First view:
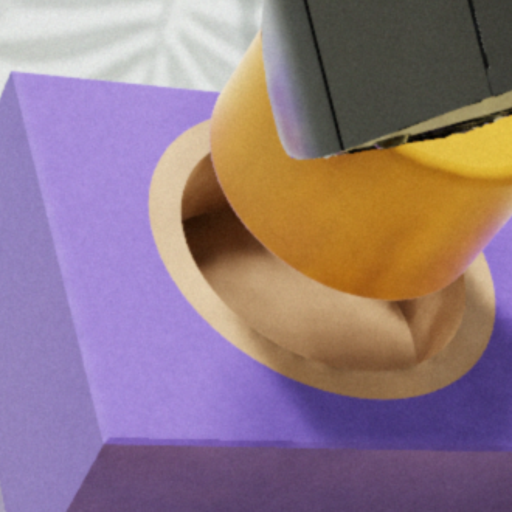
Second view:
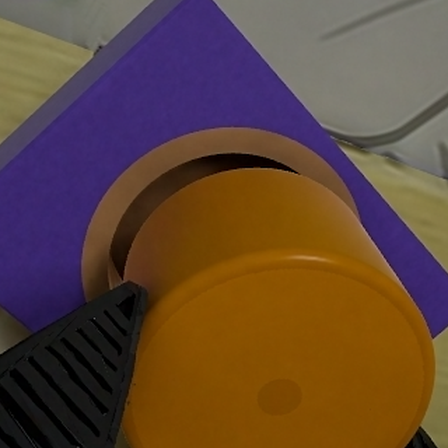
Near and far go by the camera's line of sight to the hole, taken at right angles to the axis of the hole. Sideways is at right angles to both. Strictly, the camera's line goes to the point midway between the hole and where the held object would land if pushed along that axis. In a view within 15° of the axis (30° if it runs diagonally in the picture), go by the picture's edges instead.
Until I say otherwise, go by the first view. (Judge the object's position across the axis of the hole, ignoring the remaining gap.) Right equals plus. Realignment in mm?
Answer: 4 mm
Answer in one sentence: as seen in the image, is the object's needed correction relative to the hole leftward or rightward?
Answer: Its needed correction is rightward.
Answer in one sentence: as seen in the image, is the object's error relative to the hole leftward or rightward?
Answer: Its error is leftward.
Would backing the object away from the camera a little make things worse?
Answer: Yes
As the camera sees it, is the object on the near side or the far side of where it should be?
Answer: the far side
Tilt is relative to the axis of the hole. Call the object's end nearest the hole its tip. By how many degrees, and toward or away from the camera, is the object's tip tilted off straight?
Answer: 4 degrees, away from the camera.
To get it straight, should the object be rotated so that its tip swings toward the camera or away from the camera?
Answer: Toward the camera
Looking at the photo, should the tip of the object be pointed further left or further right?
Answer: It should be pointed further right.
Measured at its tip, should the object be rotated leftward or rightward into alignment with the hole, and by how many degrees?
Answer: Rightward, 4°
